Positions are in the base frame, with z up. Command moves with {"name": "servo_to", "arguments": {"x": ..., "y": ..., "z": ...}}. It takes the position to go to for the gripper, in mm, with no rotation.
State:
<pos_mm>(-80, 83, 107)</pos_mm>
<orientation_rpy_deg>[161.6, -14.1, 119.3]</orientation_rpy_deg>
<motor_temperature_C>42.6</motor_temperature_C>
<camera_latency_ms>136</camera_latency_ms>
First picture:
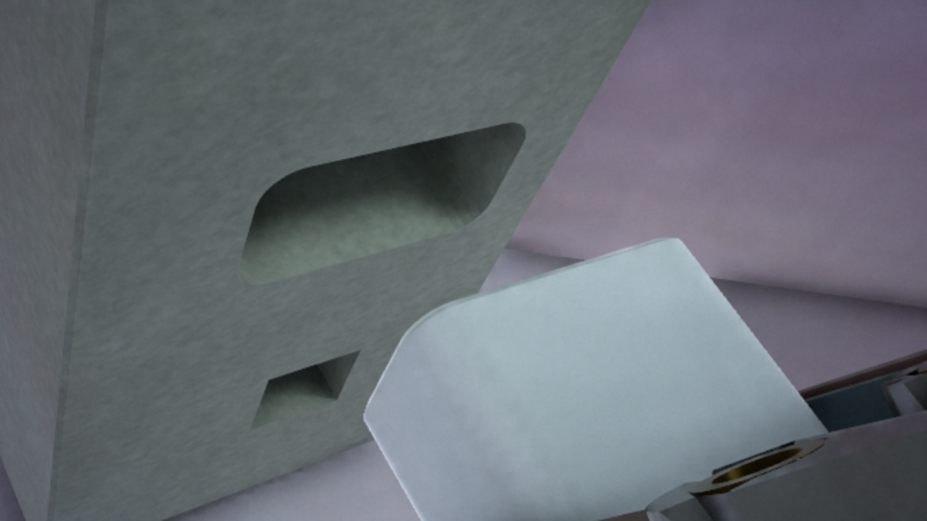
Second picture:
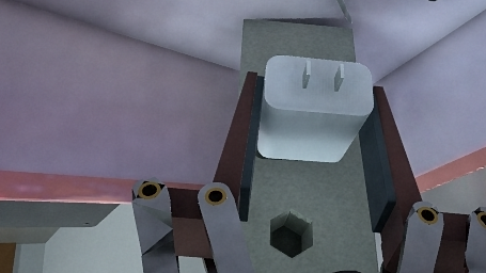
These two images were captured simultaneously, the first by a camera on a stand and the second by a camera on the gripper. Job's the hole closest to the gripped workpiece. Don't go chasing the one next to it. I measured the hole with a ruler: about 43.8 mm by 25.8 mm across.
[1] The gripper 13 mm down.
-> {"name": "servo_to", "arguments": {"x": -80, "y": 83, "z": 94}}
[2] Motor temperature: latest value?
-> 42.6 C
